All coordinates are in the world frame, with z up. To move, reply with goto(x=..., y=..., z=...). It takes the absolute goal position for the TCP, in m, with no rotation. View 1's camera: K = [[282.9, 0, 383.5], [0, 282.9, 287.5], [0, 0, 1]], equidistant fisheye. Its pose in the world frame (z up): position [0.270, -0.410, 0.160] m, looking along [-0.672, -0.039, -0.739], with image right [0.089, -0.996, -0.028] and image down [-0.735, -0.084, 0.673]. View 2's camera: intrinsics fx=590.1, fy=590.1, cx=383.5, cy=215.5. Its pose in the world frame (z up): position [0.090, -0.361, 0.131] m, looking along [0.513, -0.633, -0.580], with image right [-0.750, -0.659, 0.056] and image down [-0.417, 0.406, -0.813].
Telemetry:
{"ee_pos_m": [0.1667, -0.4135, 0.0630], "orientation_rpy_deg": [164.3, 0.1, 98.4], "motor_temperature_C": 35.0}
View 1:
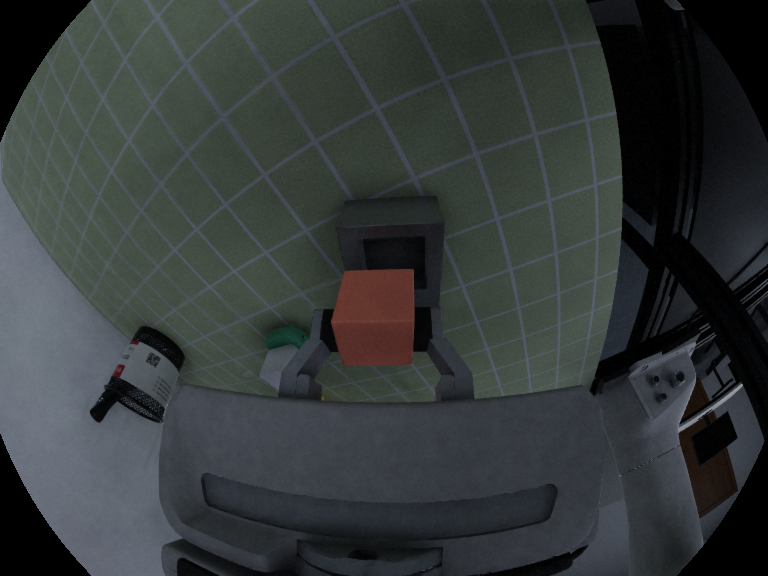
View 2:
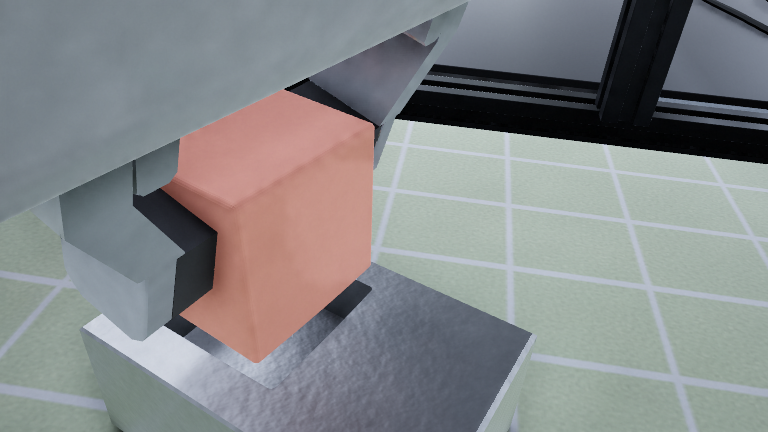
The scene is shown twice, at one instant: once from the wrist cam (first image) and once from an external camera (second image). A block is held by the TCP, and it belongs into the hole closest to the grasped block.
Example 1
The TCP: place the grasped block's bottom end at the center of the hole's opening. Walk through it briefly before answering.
Now at [0.1667, -0.4135, 0.0630]
Move by [0.0069, -0.0069, -0.0171]
x: 0.1667 + 0.0069 = 0.1736
y: -0.4135 - 0.0069 = -0.4204
z: 0.0630 - 0.0171 = 0.0459
So: goto(x=0.1736, y=-0.4204, z=0.0459)
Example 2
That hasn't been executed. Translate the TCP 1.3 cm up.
goto(x=0.1667, y=-0.4135, z=0.0760)
